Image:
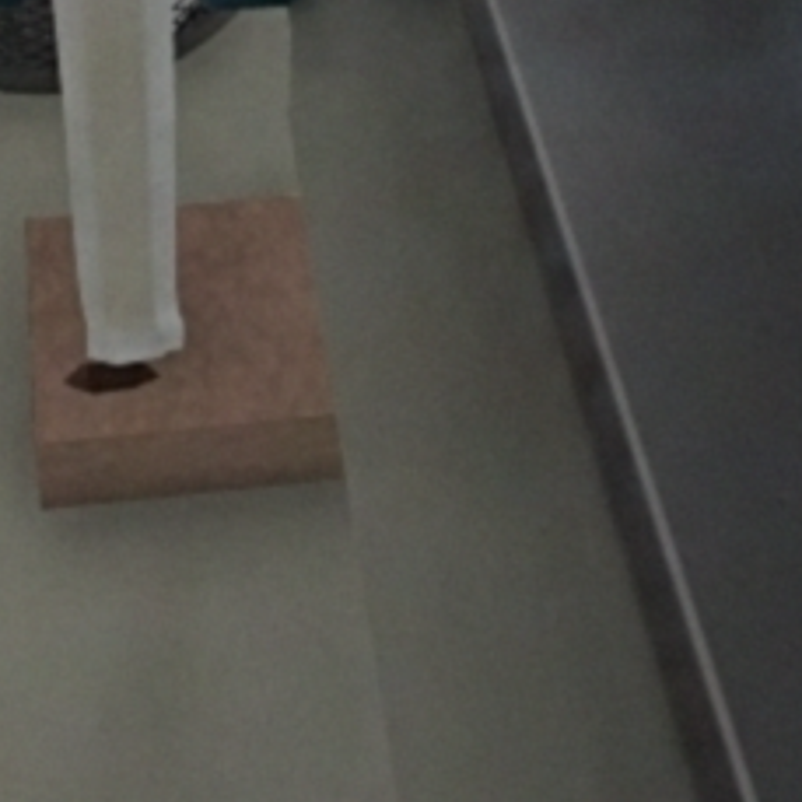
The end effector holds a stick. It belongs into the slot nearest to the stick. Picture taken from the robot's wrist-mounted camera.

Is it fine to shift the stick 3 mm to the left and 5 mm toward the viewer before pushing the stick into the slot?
Not yet. That move goes the wrong way. Move the stick 3 mm to the left and 5 mm away from the viewer. Then push it straight in.
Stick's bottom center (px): (134, 351)
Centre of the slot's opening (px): (112, 375)
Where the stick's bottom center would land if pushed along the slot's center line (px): (136, 425)
